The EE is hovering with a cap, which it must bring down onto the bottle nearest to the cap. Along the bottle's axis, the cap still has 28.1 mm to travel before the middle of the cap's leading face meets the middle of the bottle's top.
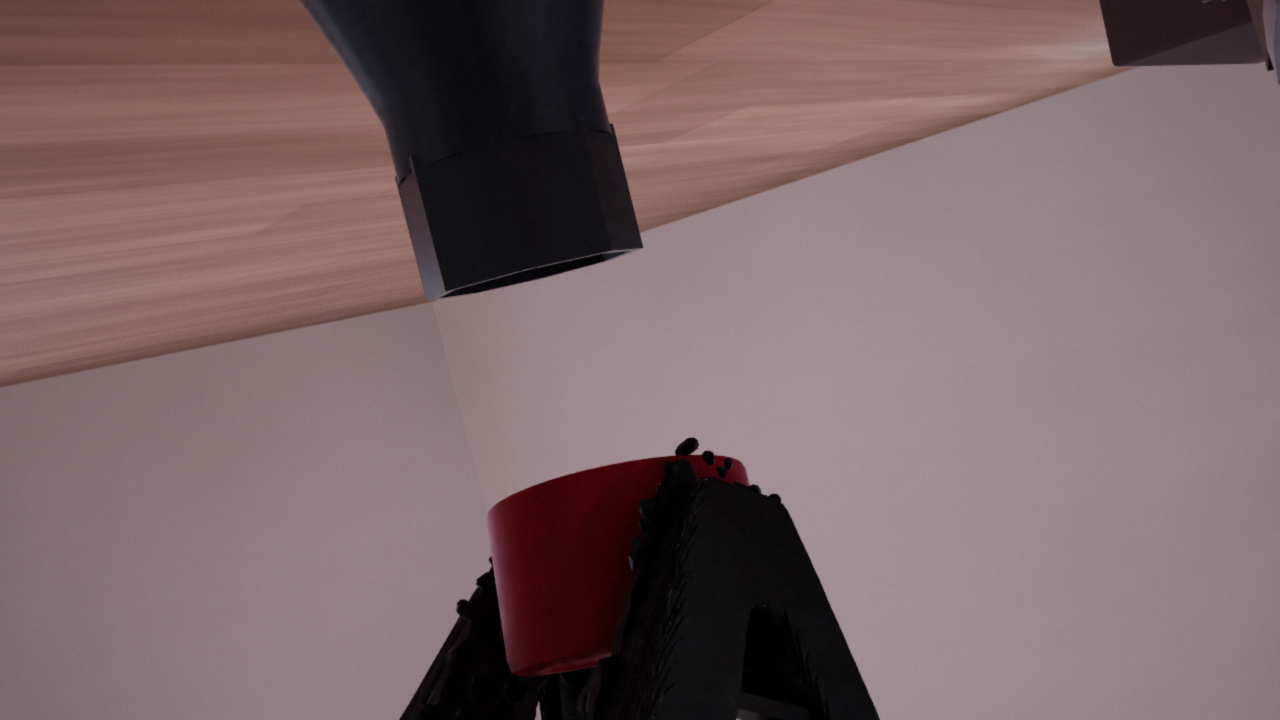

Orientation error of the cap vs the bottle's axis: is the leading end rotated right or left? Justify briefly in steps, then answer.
Leading end at (616, 492)
10 mm back along its center line: (632, 573)
If it were straight, that would be at (636, 570)
The difference has a component of 4.8 px left
At about 8.29 px/mm, that's 4.8 / 8.29 = 0.6 mm
Its back end leans asin(0.6 / 10) = 3° that way, so its leading end points right
Answer: right
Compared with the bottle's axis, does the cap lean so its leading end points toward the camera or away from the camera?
away
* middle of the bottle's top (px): (535, 274)
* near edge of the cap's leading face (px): (614, 461)
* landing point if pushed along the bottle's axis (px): (560, 268)
